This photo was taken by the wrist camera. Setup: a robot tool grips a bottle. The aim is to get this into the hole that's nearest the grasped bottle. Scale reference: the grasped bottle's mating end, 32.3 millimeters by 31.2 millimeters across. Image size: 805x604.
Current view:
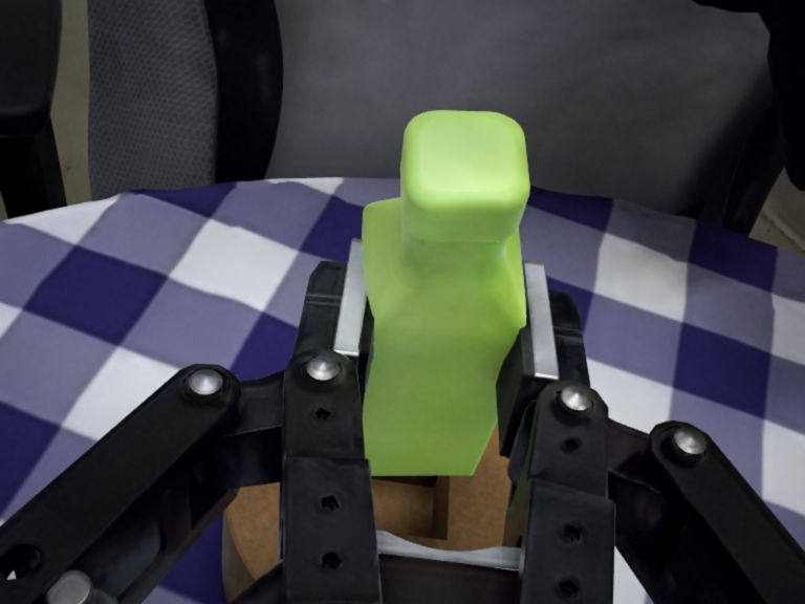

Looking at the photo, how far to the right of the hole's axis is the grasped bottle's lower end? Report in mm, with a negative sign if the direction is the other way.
-0.7
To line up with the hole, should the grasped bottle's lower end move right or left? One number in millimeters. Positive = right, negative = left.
0.7
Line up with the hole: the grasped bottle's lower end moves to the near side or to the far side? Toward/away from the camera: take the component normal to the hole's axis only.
far side
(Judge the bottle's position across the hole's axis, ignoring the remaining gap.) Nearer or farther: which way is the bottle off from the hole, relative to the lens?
Nearer
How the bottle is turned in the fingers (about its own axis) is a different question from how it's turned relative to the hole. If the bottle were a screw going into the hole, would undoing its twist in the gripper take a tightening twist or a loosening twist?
It would take a tightening twist of 7 degrees.
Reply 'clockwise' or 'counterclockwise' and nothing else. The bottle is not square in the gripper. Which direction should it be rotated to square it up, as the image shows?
clockwise
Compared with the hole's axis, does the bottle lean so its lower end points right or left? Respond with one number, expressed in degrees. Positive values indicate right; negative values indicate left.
2
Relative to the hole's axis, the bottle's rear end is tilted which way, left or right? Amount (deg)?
2° left
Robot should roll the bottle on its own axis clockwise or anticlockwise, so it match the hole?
clockwise
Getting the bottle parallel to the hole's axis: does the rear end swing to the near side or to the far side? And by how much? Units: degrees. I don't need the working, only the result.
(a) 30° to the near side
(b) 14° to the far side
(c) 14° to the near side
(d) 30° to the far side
b
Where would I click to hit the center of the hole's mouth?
(394, 483)
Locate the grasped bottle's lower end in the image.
(410, 424)
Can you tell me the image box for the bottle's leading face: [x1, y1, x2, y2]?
[354, 373, 469, 477]
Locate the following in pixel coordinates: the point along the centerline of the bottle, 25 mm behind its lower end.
(418, 388)
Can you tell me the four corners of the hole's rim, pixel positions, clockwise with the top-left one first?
(344, 429), (450, 445), (447, 541), (332, 525)
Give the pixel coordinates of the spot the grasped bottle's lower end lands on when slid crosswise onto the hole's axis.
(414, 419)
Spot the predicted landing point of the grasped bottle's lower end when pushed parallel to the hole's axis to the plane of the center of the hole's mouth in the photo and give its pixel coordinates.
(390, 488)
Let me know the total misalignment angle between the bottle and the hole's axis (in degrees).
14
